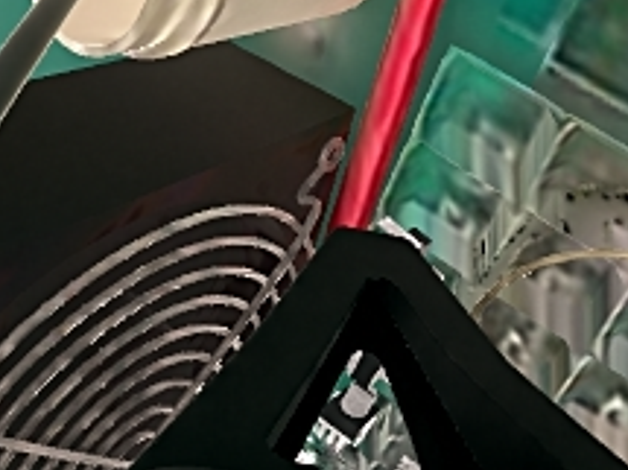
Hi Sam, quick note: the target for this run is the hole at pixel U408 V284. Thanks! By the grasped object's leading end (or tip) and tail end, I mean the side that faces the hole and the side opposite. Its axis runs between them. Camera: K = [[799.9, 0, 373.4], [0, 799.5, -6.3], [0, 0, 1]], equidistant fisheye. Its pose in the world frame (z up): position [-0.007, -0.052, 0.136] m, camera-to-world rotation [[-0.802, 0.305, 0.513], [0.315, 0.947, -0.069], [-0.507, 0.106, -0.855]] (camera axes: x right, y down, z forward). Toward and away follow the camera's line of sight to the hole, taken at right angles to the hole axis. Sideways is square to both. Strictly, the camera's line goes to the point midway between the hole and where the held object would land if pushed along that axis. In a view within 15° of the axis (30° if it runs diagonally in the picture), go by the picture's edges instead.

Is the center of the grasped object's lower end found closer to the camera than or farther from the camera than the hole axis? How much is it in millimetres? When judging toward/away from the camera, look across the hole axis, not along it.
Closer, 9.4 mm
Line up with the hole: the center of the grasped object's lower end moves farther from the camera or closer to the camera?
Farther
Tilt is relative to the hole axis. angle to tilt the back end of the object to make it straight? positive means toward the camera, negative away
+7°
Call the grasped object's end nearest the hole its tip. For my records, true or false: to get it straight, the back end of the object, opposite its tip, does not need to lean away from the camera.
True
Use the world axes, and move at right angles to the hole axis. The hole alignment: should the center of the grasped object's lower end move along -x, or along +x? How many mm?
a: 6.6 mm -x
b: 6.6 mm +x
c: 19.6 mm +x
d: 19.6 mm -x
b
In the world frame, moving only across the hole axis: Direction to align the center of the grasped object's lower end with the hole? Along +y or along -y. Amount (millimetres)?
+y, 7.8 mm
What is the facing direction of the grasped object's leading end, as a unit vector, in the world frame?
[-0.14, 0.02, -0.99]
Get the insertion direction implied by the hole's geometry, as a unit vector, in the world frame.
[0.00, 0.00, -1.00]
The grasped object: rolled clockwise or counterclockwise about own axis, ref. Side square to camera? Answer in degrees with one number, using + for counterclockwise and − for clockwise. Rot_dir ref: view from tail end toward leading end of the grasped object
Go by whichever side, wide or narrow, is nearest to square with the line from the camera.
23
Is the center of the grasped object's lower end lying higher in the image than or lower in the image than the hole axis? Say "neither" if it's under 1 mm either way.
Higher
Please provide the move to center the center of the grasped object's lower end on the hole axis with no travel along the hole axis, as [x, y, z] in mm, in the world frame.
[6.6, 7.8, 0.0]
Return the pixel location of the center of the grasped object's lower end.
[414, 251]
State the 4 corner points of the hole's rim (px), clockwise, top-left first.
[378, 217], [475, 283], [437, 348], [347, 284]
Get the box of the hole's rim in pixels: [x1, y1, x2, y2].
[347, 217, 475, 348]
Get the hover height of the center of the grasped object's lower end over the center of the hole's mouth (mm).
3.8 mm
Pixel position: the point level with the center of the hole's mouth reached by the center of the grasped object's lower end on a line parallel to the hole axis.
[424, 244]
